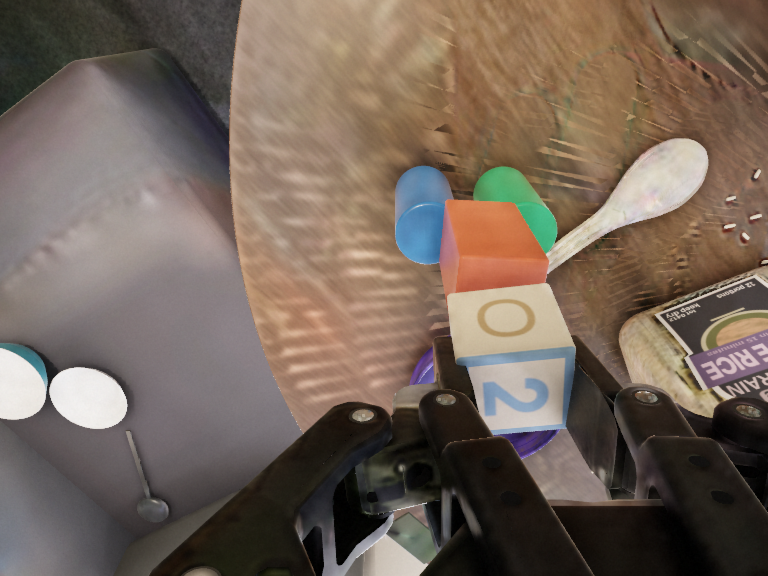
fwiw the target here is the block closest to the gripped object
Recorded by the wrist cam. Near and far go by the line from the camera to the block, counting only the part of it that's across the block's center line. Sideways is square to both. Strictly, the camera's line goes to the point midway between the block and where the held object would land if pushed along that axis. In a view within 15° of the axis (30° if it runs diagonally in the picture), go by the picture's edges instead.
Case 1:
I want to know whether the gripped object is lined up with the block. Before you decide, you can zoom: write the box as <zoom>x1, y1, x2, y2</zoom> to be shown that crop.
<zoom>380, 200, 580, 400</zoom>
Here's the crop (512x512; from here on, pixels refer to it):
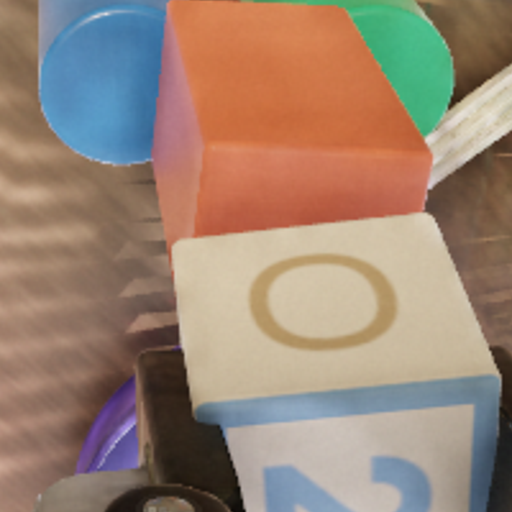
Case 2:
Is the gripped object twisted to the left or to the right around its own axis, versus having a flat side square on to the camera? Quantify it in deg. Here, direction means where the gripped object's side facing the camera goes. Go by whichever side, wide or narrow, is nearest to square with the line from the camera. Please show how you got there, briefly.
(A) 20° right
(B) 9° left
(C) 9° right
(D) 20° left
Across its leading end, its midline runs from [179, 336] to [430, 310]
Square to the camera, that would run from [183, 352] to [429, 294]
So it's rolled about 9° to the right
Answer: C
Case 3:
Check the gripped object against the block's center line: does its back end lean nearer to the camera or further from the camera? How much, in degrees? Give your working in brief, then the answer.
Leading end at [304, 323]
30 mm back along its center line: [349, 499]
If it were straight, that would be at [352, 473]
The difference has a component of 25.1 px further from the camera
At about 7.63 px/mm, that's 25.1 / 7.63 = 3.3 mm
Its back end leans asin(3.3 / 30) = 6° that way, so its leading end points nearer to the camera
Answer: Further, 6°
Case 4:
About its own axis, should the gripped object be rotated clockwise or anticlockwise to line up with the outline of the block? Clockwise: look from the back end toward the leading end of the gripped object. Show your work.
Across its leading end, its midline runs from [179, 336] to [430, 310]
Matched to the block, that would run from [180, 318] to [428, 329]
So it's rolled about 11° anticlockwise
Answer: Clockwise
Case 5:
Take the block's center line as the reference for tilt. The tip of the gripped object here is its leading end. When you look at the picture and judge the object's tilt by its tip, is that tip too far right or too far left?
The tip is too far right.
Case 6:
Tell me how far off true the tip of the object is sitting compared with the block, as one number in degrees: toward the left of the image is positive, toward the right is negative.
-2°
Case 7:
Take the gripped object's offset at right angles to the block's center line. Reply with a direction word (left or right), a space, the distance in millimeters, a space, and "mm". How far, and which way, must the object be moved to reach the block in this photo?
right 3.0 mm
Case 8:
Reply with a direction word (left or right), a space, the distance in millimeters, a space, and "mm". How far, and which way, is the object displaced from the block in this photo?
left 3.0 mm
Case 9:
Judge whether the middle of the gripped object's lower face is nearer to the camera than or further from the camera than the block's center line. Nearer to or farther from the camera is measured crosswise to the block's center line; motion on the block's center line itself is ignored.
Further
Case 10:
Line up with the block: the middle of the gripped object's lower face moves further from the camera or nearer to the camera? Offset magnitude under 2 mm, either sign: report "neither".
neither
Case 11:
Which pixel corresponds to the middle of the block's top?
[305, 250]
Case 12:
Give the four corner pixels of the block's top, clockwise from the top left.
[205, 141], [438, 153], [398, 352], [180, 341]
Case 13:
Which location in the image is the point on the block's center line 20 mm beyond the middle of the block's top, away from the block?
[333, 330]
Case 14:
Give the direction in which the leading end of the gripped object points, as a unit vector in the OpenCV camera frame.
[0.02, -0.56, 0.83]
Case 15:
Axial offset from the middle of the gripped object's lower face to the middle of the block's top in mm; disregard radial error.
14.9 mm
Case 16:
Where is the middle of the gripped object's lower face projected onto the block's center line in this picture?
[325, 308]
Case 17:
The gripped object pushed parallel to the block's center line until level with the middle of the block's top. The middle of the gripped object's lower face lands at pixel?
[285, 265]
